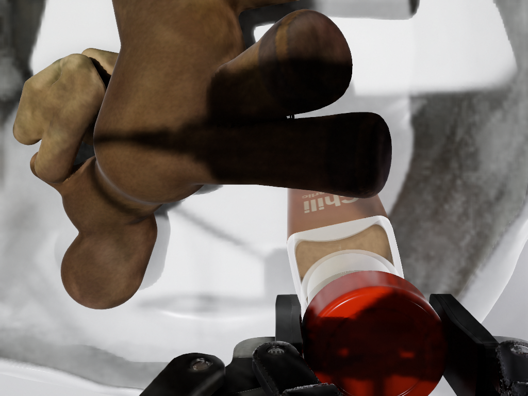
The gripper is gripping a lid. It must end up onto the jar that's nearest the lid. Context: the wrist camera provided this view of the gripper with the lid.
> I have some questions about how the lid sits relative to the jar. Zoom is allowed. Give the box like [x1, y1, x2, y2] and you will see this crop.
[250, 176, 470, 396]
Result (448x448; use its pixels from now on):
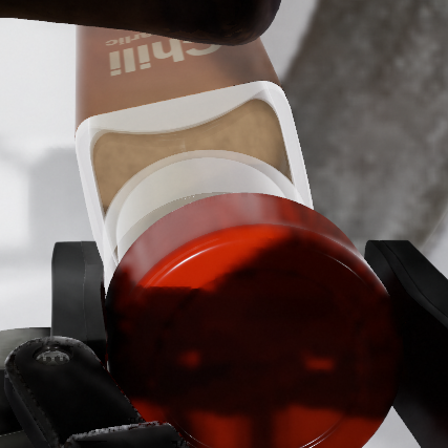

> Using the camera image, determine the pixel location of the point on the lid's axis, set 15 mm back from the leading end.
(258, 366)

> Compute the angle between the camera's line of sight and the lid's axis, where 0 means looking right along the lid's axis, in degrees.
29°

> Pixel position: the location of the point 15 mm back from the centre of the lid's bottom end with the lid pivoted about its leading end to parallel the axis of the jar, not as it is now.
(253, 384)

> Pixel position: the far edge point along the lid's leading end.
(265, 437)

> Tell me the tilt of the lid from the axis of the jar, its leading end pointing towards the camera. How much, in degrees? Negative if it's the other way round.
-11

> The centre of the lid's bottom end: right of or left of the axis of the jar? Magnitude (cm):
Right, 0.25 cm

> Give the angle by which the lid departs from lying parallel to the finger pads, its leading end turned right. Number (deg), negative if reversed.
0

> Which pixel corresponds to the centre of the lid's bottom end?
(238, 318)

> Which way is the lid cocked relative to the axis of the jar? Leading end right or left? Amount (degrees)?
Left, 5°

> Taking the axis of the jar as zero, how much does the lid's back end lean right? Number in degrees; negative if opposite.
5

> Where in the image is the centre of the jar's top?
(215, 286)

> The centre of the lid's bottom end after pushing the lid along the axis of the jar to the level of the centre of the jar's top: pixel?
(229, 282)

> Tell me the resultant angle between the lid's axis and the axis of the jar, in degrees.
12°

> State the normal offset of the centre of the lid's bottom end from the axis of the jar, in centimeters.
0.25 cm
